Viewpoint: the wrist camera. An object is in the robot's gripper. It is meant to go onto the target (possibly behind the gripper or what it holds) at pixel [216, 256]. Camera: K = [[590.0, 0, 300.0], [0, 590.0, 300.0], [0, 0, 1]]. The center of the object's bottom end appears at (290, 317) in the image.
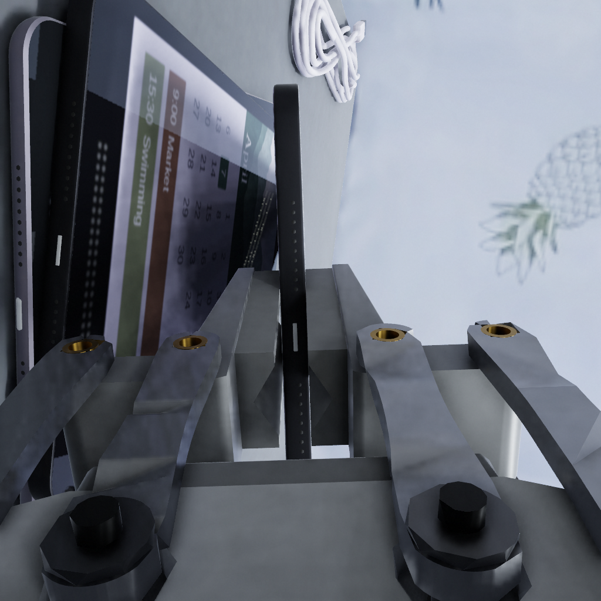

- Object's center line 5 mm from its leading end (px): (303, 317)
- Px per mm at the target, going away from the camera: 0.9
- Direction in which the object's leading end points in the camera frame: [-1.00, 0.04, 0.01]
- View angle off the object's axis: 88°
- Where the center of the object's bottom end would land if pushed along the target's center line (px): (225, 307)
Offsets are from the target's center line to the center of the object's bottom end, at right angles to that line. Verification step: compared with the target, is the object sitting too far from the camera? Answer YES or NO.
YES
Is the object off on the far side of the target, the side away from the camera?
Yes
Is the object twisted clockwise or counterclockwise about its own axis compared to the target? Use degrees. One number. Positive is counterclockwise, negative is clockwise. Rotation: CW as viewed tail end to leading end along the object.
-3
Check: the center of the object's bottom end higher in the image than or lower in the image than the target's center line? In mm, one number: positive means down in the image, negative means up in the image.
20.2
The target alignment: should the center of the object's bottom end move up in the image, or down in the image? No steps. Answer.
Up
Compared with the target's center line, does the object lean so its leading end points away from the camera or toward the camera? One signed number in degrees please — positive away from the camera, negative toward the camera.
-11
